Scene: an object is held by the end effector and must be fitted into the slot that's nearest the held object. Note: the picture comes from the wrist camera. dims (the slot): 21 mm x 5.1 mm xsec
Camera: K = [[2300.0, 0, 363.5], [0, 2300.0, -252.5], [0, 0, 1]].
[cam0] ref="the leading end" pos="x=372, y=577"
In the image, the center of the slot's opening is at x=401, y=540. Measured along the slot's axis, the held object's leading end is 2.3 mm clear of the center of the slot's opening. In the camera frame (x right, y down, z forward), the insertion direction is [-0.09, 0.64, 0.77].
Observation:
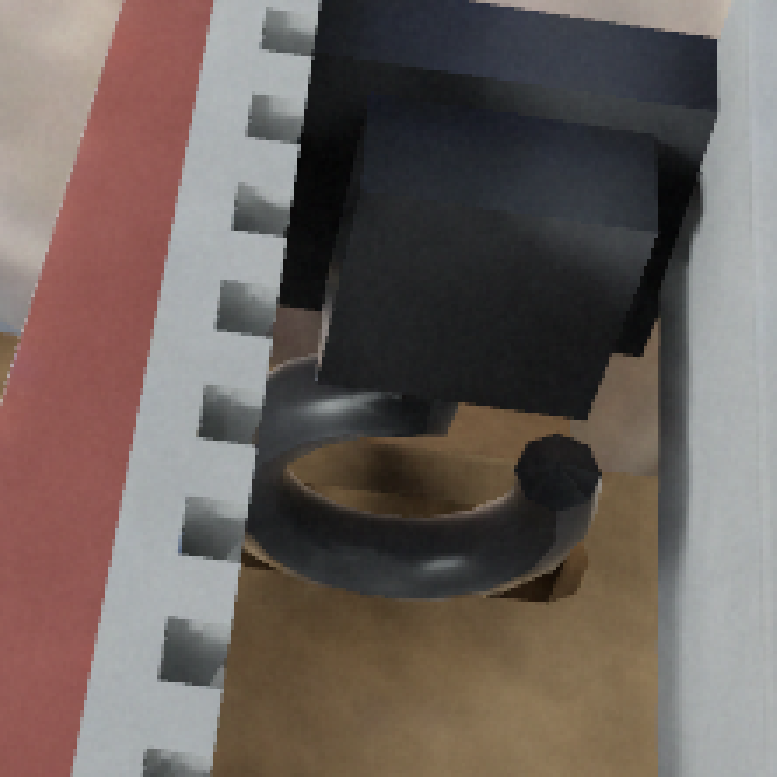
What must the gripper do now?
Tilt the object's rear end 8° toward the viewer, pivoting on its leading end. Shift the object 0.10 cm to the right and 0.33 cm away from the viewer. Then slide it straight in.

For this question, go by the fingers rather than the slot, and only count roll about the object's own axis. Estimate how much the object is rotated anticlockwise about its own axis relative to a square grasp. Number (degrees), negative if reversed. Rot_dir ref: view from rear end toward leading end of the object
1

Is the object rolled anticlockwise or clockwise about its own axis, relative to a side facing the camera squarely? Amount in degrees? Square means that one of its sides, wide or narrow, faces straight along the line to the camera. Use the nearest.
Anticlockwise, 11°

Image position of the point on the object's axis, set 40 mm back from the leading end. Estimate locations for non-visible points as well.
x=507, y=111

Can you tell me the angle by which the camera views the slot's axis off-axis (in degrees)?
22°

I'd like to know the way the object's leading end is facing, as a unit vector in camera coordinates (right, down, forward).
[-0.14, 0.73, 0.67]

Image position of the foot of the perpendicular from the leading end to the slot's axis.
x=405, y=524

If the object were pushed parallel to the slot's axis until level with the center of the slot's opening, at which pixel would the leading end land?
x=368, y=592
